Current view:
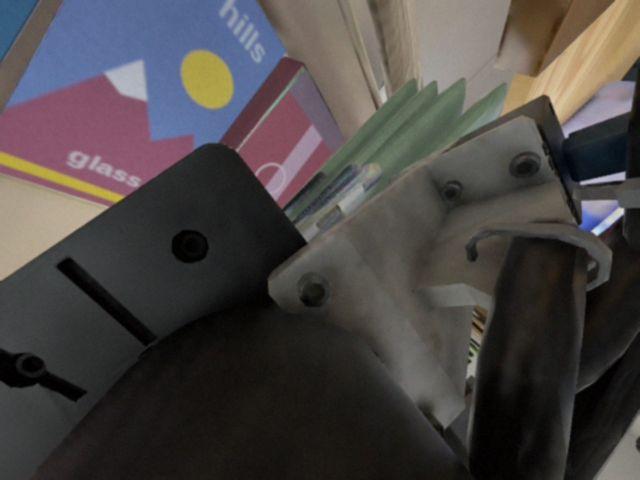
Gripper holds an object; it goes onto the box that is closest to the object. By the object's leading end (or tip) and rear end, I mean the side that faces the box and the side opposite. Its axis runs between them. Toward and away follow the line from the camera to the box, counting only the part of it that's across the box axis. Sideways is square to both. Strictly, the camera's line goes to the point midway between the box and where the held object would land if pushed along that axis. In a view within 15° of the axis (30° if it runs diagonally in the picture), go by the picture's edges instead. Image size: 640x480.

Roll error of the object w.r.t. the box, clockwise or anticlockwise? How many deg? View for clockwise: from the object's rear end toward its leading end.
6° clockwise
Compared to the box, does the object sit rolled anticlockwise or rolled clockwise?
clockwise
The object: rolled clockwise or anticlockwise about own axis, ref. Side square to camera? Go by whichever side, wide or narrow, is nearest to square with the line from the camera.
clockwise
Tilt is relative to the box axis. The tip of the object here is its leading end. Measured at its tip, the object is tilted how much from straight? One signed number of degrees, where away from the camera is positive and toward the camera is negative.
-4°
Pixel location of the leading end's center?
(326, 211)
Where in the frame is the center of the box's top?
(269, 176)
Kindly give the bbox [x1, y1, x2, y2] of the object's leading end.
[205, 77, 407, 293]
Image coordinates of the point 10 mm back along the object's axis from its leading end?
(334, 218)
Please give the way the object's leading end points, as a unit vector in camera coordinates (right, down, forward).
[-0.61, -0.65, 0.46]
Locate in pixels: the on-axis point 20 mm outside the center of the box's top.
(278, 186)
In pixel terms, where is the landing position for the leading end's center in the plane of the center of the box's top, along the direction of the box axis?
(281, 167)
